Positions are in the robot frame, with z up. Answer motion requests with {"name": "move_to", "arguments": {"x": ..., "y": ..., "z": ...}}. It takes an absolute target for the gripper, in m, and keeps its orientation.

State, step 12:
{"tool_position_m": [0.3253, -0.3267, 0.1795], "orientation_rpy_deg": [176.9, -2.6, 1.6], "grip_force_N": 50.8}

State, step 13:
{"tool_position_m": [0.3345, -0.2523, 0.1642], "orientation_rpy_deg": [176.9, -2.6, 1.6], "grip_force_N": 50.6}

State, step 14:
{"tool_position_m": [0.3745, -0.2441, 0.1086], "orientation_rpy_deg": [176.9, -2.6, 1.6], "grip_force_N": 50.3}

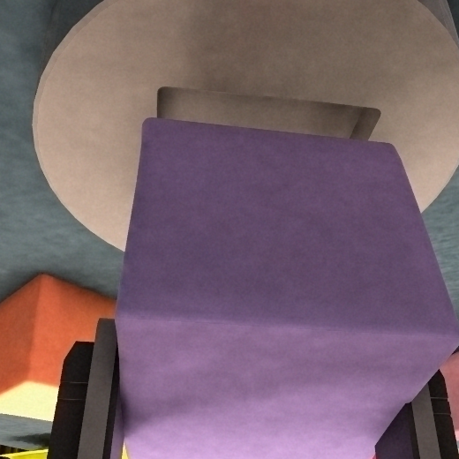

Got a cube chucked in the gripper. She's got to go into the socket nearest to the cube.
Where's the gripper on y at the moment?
-0.2441
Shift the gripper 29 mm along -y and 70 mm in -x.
{"name": "move_to", "arguments": {"x": 0.3045, "y": -0.2731, "z": 0.1086}}
